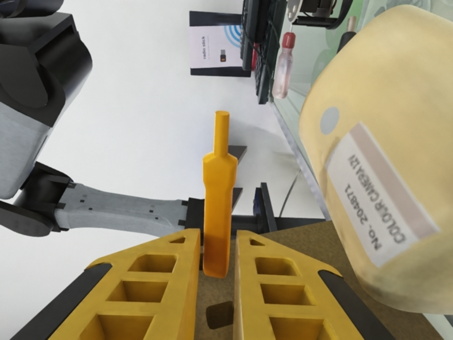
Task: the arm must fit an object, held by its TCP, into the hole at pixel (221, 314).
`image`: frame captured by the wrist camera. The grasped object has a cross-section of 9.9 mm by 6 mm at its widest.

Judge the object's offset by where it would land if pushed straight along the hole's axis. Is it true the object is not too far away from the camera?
No
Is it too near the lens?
No
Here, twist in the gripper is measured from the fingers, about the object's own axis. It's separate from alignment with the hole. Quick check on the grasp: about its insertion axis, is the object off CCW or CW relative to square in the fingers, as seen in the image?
CW
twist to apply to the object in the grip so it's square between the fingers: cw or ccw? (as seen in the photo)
ccw
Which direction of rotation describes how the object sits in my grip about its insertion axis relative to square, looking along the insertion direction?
Clockwise
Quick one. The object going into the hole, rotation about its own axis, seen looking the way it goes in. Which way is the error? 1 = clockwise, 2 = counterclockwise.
1
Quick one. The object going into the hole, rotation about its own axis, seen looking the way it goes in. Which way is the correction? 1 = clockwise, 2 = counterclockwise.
2
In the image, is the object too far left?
Yes
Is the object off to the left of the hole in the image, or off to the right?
It's off to the left.
